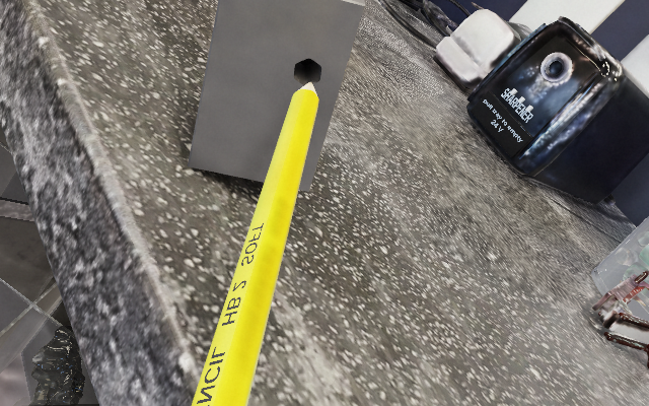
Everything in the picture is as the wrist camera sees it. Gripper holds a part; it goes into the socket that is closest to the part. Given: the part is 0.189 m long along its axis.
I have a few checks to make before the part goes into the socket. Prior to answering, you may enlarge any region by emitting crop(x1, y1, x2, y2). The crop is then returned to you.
crop(270, 20, 380, 130)
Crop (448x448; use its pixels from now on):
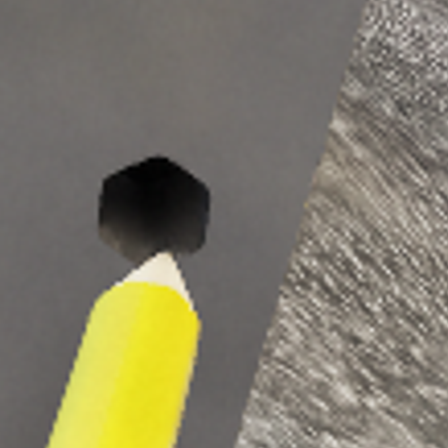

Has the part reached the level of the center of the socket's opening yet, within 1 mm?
No
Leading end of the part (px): (167, 251)
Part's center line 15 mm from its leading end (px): (143, 338)

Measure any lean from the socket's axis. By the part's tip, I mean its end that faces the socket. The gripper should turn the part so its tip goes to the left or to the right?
So the tip goes to the left.

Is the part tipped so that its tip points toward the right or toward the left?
Its tip points toward the right.

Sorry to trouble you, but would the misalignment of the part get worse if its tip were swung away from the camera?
Yes

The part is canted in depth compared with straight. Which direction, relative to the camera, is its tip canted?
Away from the camera

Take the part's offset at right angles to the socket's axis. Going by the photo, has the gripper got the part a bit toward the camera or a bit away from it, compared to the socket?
A bit toward the camera, 1.6 mm.

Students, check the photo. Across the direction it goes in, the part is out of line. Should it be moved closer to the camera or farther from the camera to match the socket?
Farther
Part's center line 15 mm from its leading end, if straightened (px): (173, 345)
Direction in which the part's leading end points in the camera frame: [0.08, -0.51, 0.86]
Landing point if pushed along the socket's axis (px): (163, 191)
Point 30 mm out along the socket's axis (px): (164, 399)

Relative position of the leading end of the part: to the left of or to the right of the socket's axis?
Right

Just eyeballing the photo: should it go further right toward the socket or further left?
It should go further left.
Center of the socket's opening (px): (153, 213)
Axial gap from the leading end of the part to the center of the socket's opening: 10.8 mm
